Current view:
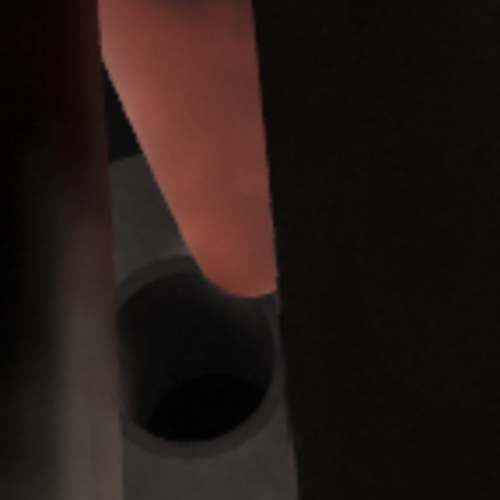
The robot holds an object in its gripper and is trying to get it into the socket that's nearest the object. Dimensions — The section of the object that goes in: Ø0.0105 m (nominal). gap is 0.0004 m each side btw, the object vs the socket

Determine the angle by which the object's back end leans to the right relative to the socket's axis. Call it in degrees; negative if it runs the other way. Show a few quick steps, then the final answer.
Leading end at [251, 250]
30 mm back along its center line: [214, 52]
If it were straight, that would be at [227, 106]
The difference has a component of 12.9 px to the left
At about 20.86 px/mm, that's 12.9 / 20.86 = 0.6 mm
Its back end leans asin(0.6 / 30) = 1° that way, so its leading end points to the right
So: -1
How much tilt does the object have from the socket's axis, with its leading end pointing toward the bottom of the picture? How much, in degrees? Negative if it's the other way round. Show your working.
Leading end at [251, 250]
30 mm back along its center line: [214, 52]
If it were straight, that would be at [227, 106]
The difference has a component of 54.8 px toward the top of the picture
At about 20.05 px/mm, that's 54.8 / 20.05 = 2.7 mm
Its back end leans asin(2.7 / 30) = 5° that way, so its leading end points toward the bottom of the picture
So: 5
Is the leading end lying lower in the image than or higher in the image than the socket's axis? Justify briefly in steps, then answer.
Leading end at [251, 250], socket at [189, 356]
Gap along the axis ≈ 27.7 mm
Pushed straight in, it lands at [268, 346]
Its miss has a component of 9.0 px toward the top of the picture
Scale that way ≈ 14.96 px/mm
Offset = 9.0 / 14.96 = 0.6 mm
So: Higher
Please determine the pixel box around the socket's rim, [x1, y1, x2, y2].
[104, 272, 275, 441]
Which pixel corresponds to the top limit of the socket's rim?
[190, 271]
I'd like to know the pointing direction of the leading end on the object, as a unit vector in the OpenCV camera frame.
[0.06, 0.42, 0.90]
